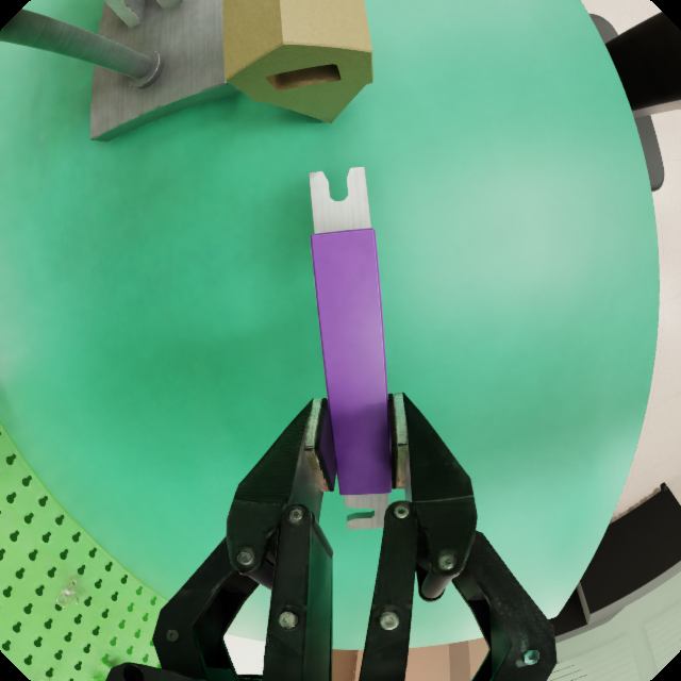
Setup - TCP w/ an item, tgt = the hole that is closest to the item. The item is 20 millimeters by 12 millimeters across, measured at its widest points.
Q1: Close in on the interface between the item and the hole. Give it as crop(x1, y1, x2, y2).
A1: crop(140, 0, 540, 400)
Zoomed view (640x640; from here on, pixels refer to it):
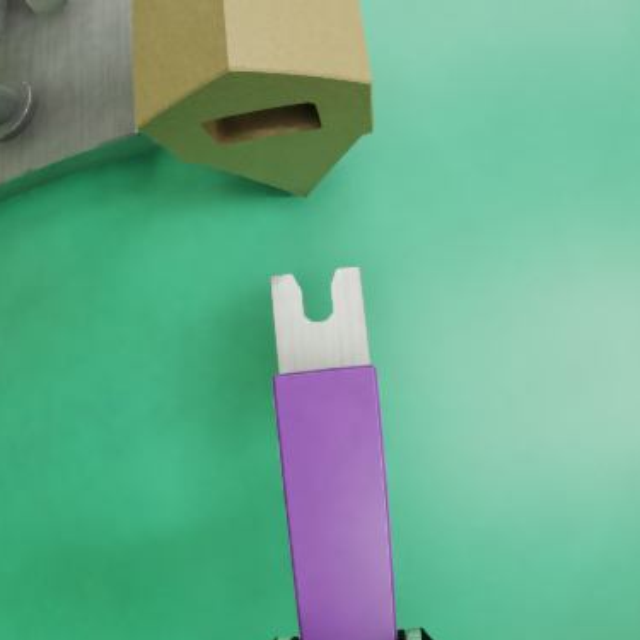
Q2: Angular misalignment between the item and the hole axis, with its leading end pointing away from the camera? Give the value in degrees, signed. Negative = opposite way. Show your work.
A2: If it were straight, the item would be seen about 82° from end-on
It's seen about 71° from end-on
Its tail end leans 82 - 71 = 11° towards the camera, so its leading end points away from the camera
Answer: 11
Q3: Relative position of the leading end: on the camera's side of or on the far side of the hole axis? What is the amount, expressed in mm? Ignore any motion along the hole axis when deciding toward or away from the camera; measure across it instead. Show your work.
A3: Leading end at (314,273), hole at (263,124)
Gap along the axis ≈ 33.1 mm
Pushed straight in, it lands at (299,129)
Its miss has a component of 8.7 px away from the camera
Scale that way ≈ 1.85 px/mm
Offset = 8.7 / 1.85 = 4.7 mm
Answer: 4.7 mm to the far side
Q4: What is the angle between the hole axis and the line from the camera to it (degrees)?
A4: 65
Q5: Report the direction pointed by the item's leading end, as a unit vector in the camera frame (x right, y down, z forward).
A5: [-0.10, -0.97, -0.20]
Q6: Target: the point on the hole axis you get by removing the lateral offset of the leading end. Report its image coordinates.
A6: (279,273)
